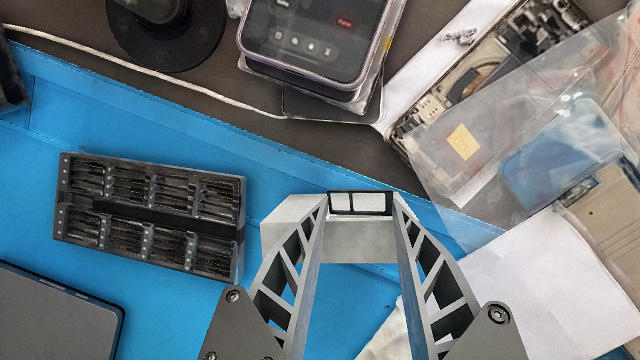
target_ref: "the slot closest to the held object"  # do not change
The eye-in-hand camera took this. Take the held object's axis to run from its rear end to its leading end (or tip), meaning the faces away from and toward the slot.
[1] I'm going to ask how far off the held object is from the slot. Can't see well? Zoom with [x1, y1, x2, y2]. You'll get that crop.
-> [290, 140, 460, 310]
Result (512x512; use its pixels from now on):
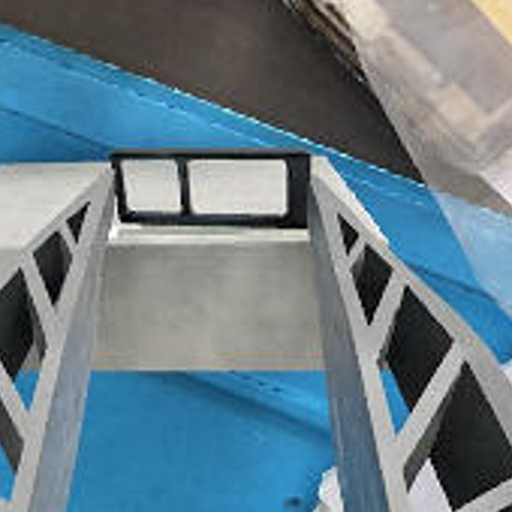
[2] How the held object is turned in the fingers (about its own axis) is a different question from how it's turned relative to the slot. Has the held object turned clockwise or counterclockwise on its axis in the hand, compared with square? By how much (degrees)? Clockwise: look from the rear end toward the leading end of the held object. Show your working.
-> Across its leading end, its midline runs from [120, 224] to [310, 226]
Square in the fingers, that would run from [120, 226] to [310, 225]
So it's rolled about 2° clockwise
So: 2° clockwise
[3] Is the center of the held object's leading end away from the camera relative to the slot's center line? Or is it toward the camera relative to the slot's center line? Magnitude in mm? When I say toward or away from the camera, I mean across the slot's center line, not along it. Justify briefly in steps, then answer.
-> Leading end at [213, 225], slot at [215, 230]
Gap along the axis ≈ 5.7 mm
Pushed straight in, it lands at [214, 259]
Its miss has a component of 29.4 px toward the camera
Scale that way ≈ 1.63 px/mm
Offset = 29.4 / 1.63 = 18.0 mm
So: 18.0 mm toward
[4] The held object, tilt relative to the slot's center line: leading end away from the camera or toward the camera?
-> away
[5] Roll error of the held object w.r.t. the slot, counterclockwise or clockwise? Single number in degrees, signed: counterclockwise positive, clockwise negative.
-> -4
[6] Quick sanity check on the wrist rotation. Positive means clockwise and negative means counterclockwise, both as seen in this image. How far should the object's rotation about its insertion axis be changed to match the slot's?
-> -4°
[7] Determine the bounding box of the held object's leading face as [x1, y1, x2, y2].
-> [119, 221, 311, 229]
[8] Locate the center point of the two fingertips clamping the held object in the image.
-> [209, 182]
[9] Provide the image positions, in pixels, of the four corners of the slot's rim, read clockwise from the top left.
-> [118, 227], [314, 223], [318, 233], [115, 236]
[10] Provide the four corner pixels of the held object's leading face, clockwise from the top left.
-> [120, 221], [310, 224], [311, 229], [119, 226]
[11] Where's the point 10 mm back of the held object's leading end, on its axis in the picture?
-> [211, 173]
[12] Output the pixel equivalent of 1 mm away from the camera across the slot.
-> 1.5
